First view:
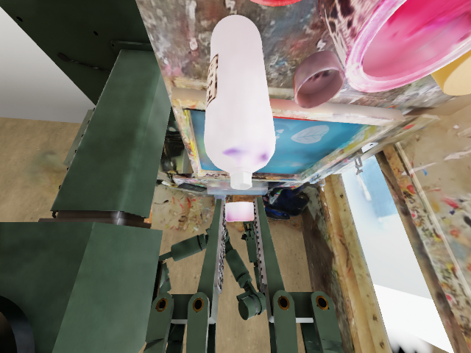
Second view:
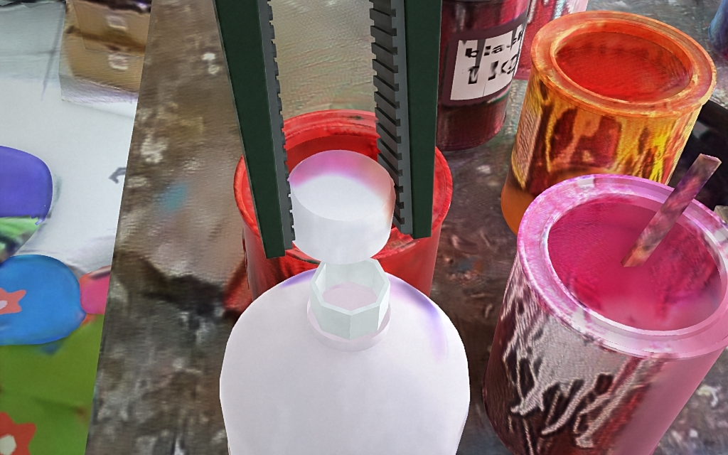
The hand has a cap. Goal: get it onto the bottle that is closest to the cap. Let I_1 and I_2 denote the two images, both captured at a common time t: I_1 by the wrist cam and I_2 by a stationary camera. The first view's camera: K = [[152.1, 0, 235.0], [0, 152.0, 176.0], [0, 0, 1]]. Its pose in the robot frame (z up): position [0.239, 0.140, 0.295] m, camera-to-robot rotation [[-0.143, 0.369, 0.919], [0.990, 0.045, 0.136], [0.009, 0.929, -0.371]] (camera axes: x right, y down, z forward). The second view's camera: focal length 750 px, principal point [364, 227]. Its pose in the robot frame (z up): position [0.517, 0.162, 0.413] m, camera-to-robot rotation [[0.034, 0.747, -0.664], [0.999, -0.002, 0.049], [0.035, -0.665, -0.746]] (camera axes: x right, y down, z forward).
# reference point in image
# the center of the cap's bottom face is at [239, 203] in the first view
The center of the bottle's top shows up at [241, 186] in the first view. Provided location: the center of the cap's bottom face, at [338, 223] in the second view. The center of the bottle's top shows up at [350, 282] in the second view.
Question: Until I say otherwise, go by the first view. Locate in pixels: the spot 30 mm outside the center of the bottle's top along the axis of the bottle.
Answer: [242, 215]
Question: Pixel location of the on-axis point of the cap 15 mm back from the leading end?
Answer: [239, 220]
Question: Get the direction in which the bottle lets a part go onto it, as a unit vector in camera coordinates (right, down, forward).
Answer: [-0.01, -0.93, 0.37]
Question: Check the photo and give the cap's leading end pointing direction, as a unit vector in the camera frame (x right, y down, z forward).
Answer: [-0.03, -0.95, 0.31]
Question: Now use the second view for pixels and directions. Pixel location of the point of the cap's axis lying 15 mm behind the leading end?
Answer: [341, 186]
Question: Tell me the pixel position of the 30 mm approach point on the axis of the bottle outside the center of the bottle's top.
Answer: [352, 209]
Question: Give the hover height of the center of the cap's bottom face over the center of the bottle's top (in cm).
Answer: 1.9 cm
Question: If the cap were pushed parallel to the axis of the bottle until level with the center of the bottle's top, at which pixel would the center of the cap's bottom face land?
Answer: [338, 268]
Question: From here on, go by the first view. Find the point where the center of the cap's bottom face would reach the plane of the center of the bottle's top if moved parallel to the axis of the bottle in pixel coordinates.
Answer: [239, 185]
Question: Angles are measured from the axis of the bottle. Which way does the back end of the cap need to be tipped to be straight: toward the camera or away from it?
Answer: The back end needs to be tipped toward the camera.
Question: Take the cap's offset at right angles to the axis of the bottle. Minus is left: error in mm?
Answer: -2 mm
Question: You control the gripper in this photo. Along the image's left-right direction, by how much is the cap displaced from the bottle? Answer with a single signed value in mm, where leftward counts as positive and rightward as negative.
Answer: +2 mm
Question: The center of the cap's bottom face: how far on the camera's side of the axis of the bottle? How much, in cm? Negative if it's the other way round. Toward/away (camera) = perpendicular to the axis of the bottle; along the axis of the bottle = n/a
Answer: 0.5
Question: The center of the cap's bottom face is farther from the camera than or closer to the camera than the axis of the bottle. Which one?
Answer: closer
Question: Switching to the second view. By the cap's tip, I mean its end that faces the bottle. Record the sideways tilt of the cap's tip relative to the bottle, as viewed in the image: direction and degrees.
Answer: Left, 1.8°
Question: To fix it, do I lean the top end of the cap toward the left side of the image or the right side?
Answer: Left side
